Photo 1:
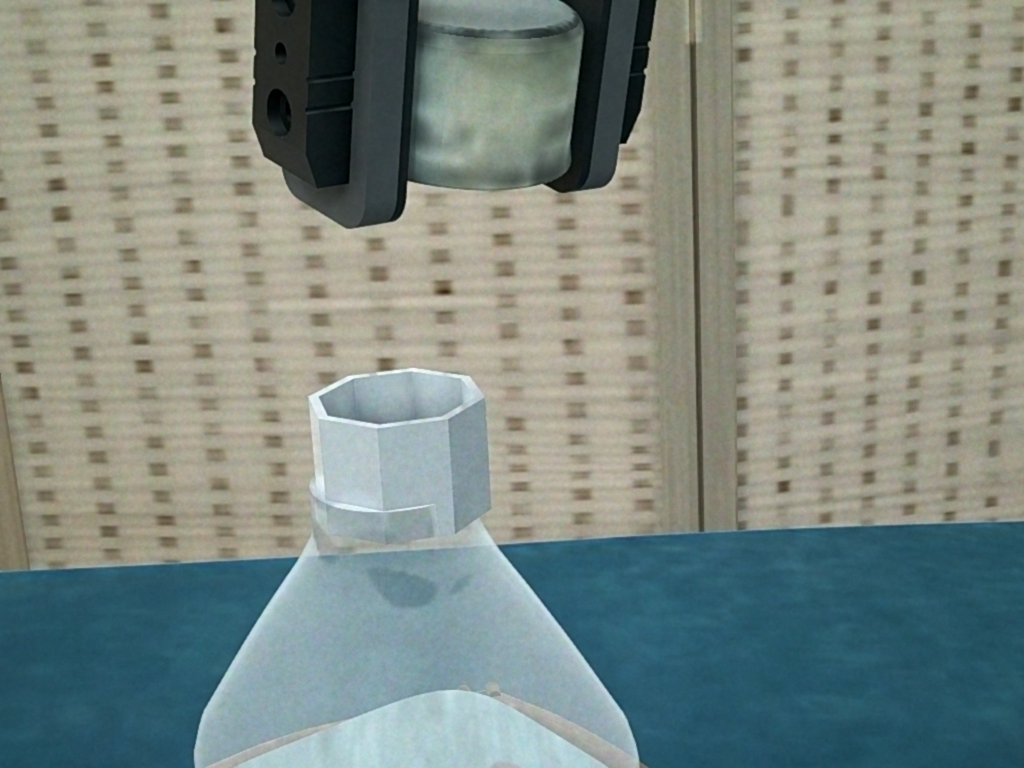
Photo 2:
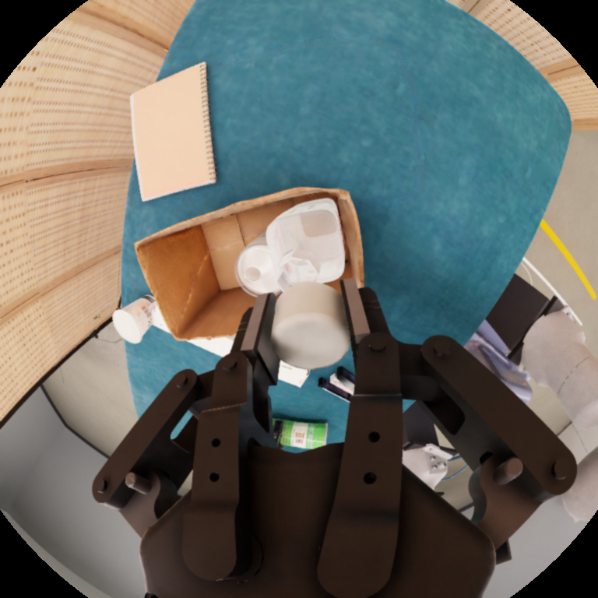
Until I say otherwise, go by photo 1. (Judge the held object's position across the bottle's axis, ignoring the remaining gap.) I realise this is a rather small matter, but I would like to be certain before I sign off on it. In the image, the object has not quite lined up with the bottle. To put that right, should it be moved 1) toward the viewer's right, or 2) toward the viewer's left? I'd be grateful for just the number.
2

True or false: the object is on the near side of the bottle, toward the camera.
False

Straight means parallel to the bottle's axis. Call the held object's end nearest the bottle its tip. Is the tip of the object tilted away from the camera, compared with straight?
Yes

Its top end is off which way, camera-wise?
Toward the camera.

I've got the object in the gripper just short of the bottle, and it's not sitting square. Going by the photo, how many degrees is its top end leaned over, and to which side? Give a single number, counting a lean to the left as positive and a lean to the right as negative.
-8°

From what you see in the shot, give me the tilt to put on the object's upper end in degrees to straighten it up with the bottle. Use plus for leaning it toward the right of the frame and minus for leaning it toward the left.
-8°

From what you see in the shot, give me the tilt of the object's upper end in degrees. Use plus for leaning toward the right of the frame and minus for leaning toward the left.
8°
